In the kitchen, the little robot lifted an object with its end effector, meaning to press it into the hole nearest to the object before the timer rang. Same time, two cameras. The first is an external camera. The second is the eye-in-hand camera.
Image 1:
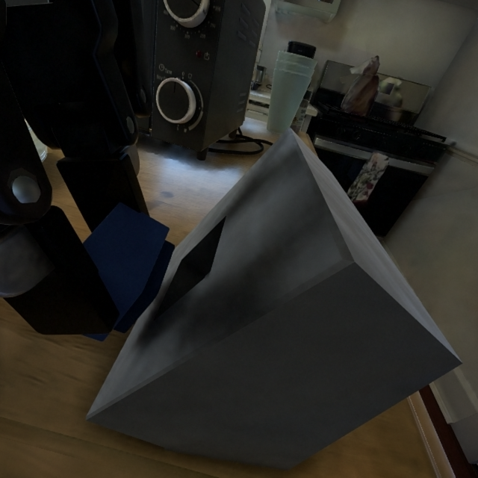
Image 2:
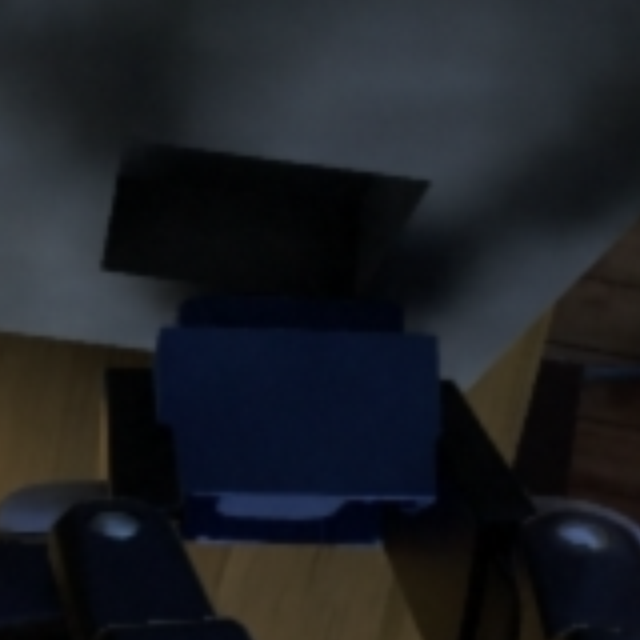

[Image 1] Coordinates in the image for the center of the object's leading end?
(151, 287)
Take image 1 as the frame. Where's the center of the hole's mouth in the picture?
(192, 265)
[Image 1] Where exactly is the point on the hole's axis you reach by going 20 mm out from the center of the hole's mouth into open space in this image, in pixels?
(143, 232)
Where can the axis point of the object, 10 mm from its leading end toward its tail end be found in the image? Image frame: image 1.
(124, 274)
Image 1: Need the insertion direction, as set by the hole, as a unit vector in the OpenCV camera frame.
[0.75, 0.58, 0.32]
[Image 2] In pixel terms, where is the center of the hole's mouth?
(250, 230)
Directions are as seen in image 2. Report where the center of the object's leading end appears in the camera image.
(278, 333)
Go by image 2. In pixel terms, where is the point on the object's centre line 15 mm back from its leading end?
(279, 450)
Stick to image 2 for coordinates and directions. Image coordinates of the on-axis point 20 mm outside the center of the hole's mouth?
(237, 391)
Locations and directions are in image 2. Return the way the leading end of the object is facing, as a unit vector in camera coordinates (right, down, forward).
[0.03, -0.97, 0.25]
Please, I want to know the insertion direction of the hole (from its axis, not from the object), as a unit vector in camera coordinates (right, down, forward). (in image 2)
[0.11, -0.95, 0.31]
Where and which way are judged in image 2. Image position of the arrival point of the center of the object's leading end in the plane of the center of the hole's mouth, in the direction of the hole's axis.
(281, 285)
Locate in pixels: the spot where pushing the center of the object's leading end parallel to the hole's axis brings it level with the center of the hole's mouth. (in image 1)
(166, 296)
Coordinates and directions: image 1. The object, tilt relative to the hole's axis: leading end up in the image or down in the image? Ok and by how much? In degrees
6° up
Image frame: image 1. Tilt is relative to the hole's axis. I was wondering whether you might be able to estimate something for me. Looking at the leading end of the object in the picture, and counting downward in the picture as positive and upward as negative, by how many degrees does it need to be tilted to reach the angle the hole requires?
+6°
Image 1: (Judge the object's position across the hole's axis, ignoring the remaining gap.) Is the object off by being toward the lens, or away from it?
Away from the lens, 5.9 mm.
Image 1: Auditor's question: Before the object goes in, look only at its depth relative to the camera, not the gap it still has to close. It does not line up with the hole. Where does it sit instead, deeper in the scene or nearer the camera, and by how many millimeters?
Deeper in the scene, 5.9 mm
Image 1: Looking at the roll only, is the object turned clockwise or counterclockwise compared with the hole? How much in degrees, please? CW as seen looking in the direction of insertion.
3° counterclockwise
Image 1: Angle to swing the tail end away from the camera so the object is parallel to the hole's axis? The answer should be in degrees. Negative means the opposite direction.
1
